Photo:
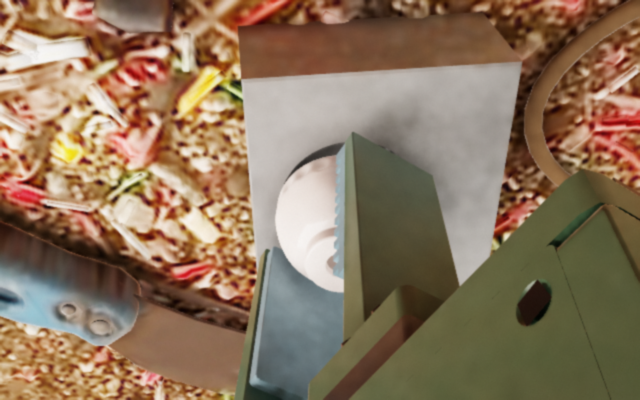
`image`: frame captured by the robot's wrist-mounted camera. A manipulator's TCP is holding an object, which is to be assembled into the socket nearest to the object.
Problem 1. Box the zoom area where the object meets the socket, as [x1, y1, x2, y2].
[240, 20, 530, 310]
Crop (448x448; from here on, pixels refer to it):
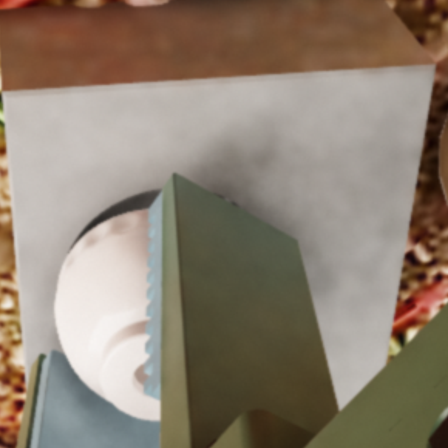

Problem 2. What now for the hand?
Tilt the object's back end 9° to the right and 3° away from the viewer, pivoting on its leading end. Move the object 0.002 m to the right. Then guide it straight in.
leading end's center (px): (159, 293)
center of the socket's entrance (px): (167, 278)
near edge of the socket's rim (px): (146, 191)
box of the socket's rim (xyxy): [62, 188, 271, 359]
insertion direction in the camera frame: [-0.12, -0.58, 0.80]
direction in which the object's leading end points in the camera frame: [0.04, -0.57, 0.82]
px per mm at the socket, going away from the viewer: 4.6
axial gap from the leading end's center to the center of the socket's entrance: 0.005 m
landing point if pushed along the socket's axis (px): (155, 278)
